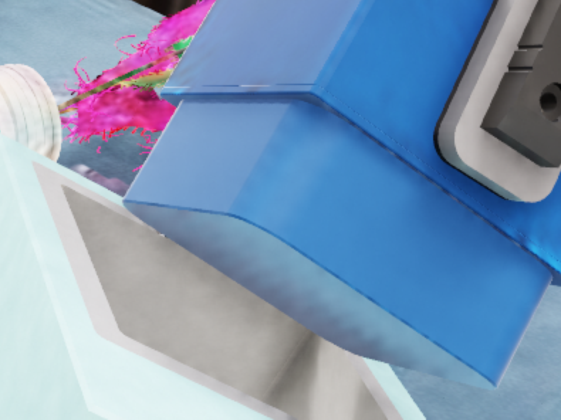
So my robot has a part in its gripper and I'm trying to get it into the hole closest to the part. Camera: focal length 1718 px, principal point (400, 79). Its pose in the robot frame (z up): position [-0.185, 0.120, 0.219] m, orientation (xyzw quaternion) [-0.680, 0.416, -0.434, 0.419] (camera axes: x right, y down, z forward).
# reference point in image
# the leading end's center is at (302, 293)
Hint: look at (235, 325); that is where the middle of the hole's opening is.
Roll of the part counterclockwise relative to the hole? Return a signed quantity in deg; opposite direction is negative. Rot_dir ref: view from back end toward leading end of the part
-1
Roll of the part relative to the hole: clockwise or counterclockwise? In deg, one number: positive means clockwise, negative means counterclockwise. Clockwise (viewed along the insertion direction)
1
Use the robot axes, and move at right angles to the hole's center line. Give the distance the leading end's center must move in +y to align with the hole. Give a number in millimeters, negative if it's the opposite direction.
8.8
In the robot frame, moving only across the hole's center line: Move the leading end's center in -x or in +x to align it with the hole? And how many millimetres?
+x, 12.2 mm
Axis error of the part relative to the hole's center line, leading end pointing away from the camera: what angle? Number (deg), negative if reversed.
-22
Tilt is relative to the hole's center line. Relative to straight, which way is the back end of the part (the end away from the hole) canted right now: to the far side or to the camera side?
Far side
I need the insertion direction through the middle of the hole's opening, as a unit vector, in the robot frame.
[-0.24, 0.29, -0.93]
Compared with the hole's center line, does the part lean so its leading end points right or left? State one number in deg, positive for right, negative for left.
5
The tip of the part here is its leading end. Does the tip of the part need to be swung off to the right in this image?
No.
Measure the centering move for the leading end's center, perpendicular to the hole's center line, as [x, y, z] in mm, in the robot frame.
[12.2, 8.8, -0.4]
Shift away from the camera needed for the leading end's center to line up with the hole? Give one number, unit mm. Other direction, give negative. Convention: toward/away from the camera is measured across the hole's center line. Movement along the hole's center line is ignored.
13.4
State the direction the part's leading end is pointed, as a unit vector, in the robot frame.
[-0.57, 0.12, -0.81]
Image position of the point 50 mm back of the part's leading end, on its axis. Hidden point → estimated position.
(431, 60)
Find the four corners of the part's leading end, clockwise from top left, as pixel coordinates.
(107, 198), (247, 217), (514, 397), (344, 353)
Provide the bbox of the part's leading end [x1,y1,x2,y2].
[107, 198, 514, 397]
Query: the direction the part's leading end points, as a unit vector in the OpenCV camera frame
[-0.46, 0.84, -0.29]
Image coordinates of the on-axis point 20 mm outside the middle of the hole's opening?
(294, 238)
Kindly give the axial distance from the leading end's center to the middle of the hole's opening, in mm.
15.2 mm
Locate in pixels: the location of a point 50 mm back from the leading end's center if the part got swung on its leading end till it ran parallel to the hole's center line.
(459, 63)
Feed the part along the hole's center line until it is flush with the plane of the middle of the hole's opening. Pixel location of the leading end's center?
(255, 362)
